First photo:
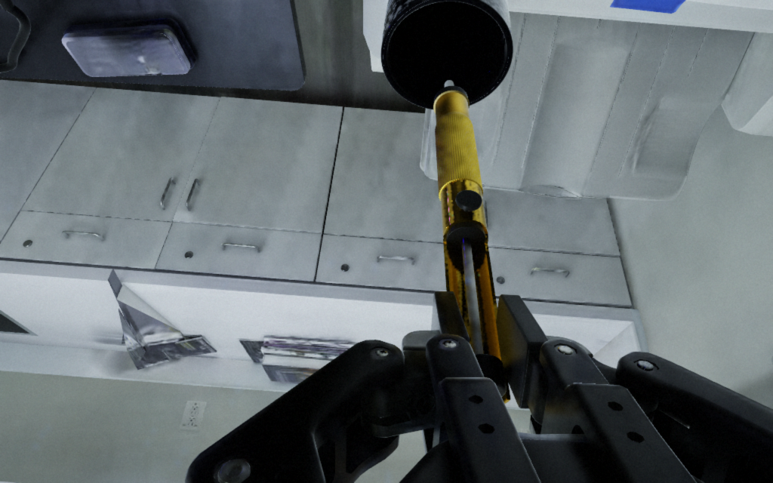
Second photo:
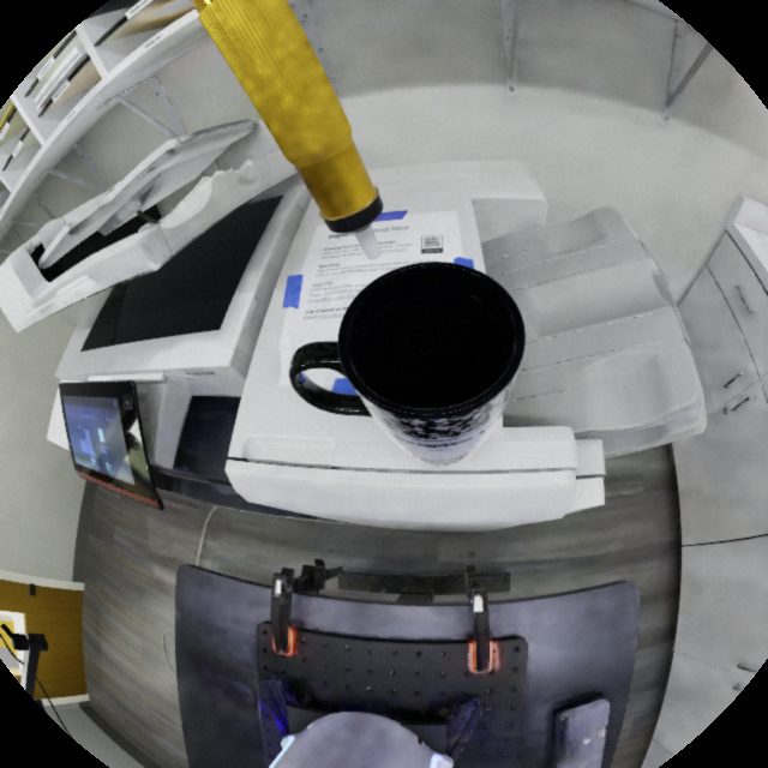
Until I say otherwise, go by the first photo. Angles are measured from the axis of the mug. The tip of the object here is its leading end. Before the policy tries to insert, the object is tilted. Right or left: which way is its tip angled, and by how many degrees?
Left, 3 degrees
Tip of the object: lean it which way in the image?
Right
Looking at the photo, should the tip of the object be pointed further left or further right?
It should be pointed further right.
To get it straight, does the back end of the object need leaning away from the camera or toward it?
Away from the camera
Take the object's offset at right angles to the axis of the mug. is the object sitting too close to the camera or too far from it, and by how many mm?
too close to the camera, 15.3 mm
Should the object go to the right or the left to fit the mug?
It should go to the left.
